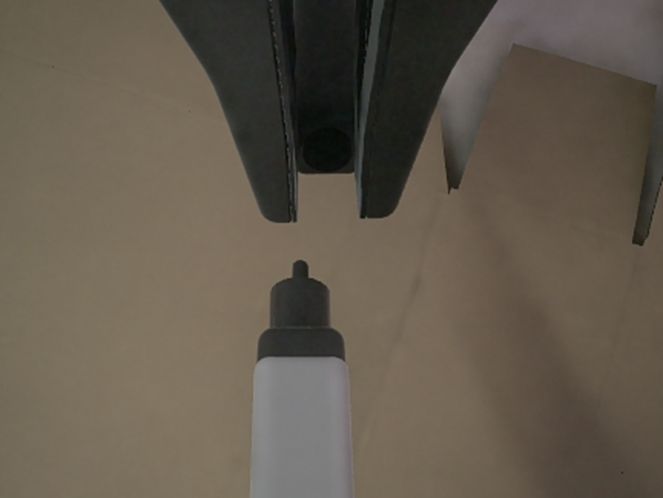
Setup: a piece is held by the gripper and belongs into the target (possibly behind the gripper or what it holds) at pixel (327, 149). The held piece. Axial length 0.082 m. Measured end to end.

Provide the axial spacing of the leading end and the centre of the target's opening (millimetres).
20.2 mm

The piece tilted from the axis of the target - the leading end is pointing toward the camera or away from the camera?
Away

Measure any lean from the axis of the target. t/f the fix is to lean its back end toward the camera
false

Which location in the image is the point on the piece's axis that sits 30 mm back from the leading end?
(301, 429)

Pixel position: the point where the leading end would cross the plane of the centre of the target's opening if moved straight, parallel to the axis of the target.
(300, 163)

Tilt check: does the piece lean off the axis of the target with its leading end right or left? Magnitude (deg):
0°

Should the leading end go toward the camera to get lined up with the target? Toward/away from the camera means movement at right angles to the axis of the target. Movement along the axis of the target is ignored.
Yes

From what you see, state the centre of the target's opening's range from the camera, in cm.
14.9 cm

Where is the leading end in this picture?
(300, 261)

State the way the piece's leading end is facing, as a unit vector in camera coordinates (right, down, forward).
[-0.01, -0.77, 0.64]
